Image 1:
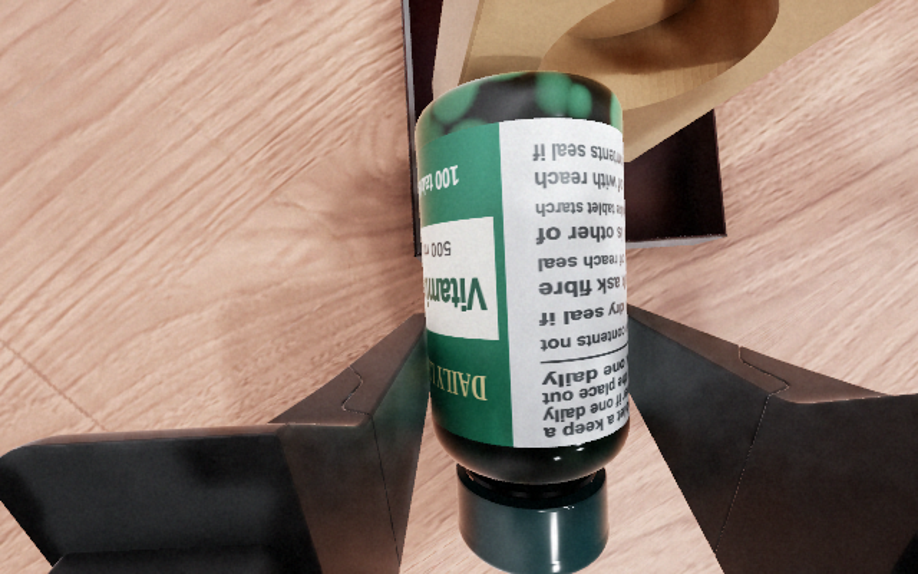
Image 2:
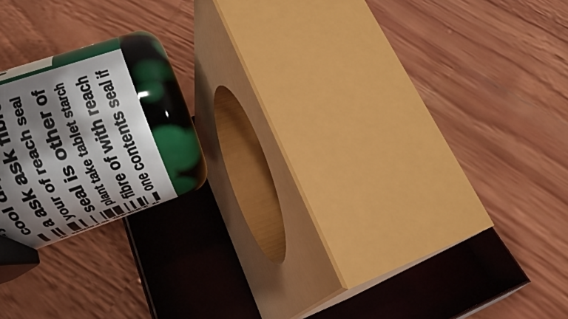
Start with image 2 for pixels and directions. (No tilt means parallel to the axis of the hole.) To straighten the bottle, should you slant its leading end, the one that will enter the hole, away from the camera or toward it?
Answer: away
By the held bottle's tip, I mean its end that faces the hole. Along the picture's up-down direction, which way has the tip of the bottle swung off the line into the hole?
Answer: Upward
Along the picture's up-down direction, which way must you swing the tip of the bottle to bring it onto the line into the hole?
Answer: Downward
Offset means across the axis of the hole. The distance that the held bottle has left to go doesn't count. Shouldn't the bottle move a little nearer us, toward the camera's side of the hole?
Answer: Yes
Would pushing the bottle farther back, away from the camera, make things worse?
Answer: Yes
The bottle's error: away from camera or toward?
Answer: Away from the camera.
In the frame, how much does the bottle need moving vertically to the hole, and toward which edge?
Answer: 23.9 mm, toward the bottom edge
